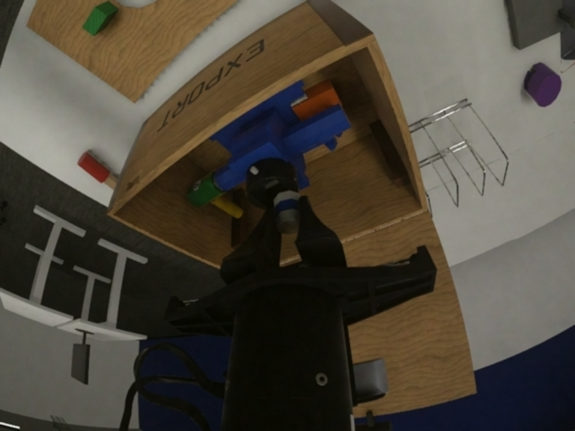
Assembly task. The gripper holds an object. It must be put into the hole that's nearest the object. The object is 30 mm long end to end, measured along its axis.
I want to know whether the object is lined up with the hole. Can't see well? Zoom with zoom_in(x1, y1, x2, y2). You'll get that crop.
zoom_in(210, 120, 360, 270)
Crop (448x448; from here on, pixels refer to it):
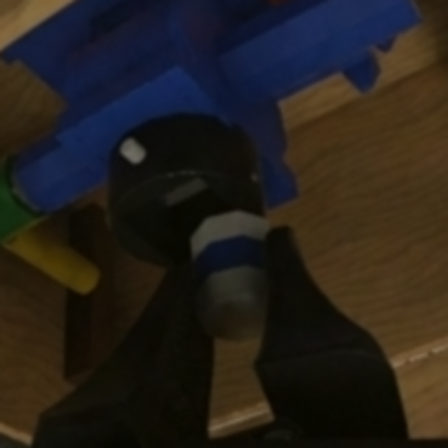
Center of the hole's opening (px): (187, 224)
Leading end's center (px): (232, 232)
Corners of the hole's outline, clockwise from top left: (115, 218), (198, 176), (256, 231), (177, 266)
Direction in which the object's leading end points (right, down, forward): [-0.09, -0.82, 0.56]
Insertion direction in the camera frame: [-0.09, -0.83, 0.56]
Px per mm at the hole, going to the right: 3.5
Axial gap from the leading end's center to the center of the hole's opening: 5.7 mm
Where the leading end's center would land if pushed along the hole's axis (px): (230, 216)
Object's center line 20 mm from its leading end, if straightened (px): (239, 291)
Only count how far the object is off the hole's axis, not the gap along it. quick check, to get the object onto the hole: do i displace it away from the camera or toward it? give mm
away from the camera, 1.8 mm
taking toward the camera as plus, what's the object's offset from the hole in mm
+1.8 mm
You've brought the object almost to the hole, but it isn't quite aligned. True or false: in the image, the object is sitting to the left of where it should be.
False
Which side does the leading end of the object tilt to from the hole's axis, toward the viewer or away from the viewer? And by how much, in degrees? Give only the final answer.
Away, 0.1°
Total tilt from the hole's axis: 0.4°
